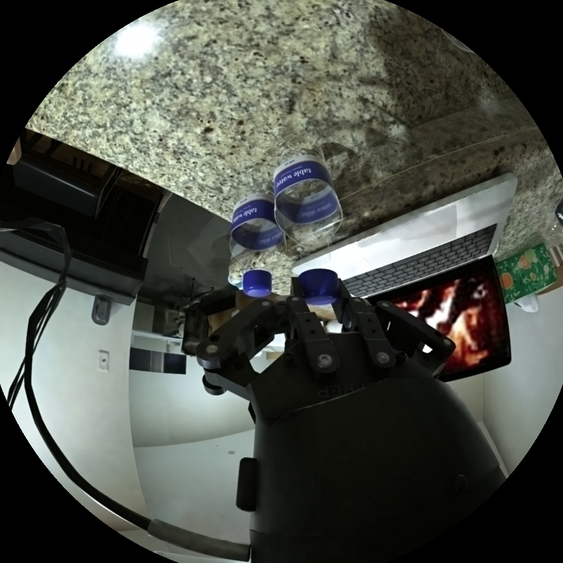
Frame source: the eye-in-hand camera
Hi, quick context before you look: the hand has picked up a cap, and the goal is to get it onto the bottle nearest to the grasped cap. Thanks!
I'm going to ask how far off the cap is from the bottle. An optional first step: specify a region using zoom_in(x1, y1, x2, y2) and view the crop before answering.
zoom_in(290, 230, 390, 330)
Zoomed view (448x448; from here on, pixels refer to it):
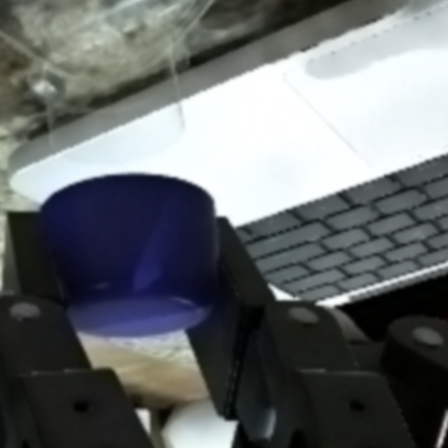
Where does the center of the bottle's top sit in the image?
(117, 134)
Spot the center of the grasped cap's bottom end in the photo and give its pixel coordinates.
(127, 210)
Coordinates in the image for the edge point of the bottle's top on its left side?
(49, 143)
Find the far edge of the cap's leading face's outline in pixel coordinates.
(131, 243)
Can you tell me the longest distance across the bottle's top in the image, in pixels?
134 px
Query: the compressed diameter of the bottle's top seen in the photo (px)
64 px
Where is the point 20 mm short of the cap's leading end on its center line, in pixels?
(131, 318)
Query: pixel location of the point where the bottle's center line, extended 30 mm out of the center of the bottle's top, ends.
(136, 286)
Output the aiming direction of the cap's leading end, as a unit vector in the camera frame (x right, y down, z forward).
[0.03, -0.92, 0.38]
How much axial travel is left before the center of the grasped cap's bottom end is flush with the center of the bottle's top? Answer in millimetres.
16.4 mm
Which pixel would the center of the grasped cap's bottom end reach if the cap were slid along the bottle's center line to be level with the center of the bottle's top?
(116, 129)
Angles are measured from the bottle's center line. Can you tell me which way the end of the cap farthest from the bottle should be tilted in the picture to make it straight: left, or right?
Right
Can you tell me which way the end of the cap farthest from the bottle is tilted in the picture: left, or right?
Left
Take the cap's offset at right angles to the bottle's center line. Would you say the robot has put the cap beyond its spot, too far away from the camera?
No
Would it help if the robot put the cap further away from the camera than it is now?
Yes
